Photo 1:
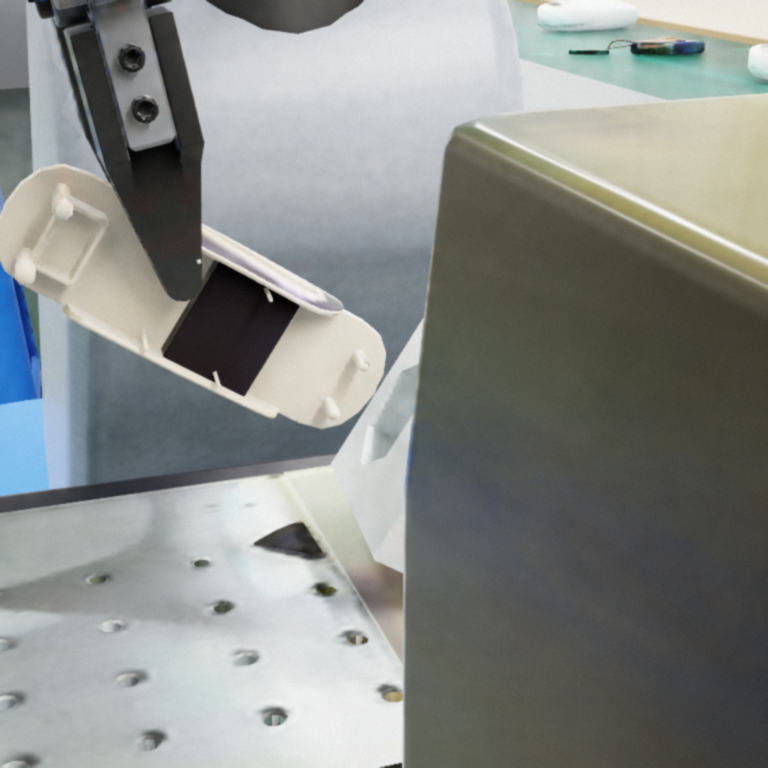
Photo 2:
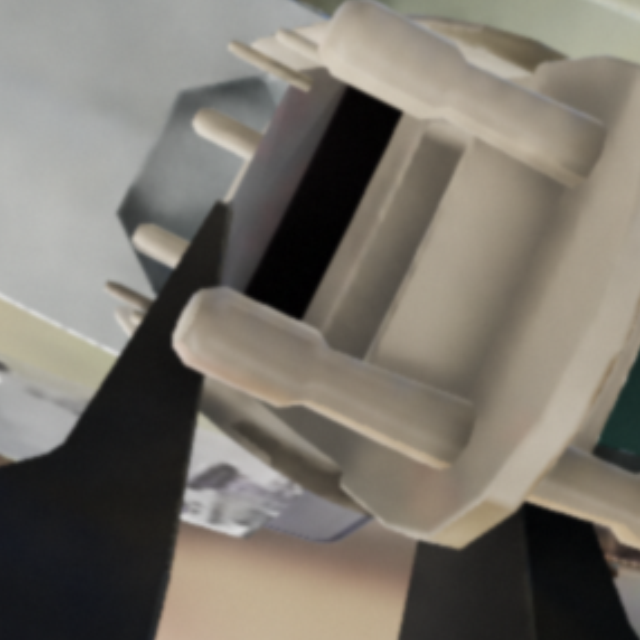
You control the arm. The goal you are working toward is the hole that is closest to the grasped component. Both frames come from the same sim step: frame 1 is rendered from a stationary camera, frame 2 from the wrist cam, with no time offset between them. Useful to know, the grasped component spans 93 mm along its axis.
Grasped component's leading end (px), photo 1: (372, 393)
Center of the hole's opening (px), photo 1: (393, 413)
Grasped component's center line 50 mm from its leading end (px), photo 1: (186, 296)
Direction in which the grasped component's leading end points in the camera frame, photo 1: [0.82, 0.43, 0.38]
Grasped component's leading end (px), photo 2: (230, 209)
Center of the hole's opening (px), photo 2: (223, 189)
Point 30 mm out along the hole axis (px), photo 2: (281, 202)
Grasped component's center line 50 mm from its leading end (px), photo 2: (357, 249)
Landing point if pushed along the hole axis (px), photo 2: (218, 205)
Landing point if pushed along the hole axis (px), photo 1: (397, 405)

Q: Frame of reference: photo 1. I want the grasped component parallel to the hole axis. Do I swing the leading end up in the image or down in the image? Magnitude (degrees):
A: 0 degrees

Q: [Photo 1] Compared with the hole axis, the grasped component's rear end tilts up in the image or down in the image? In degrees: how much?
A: 0 degrees

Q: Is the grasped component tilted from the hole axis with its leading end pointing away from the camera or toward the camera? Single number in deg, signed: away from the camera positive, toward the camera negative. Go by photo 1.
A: 0

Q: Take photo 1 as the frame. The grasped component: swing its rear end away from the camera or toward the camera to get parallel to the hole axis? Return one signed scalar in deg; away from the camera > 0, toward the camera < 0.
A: 0

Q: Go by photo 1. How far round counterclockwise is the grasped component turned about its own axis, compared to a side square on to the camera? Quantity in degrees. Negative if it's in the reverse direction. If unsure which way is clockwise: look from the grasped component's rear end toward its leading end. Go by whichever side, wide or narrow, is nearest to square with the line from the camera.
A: -14
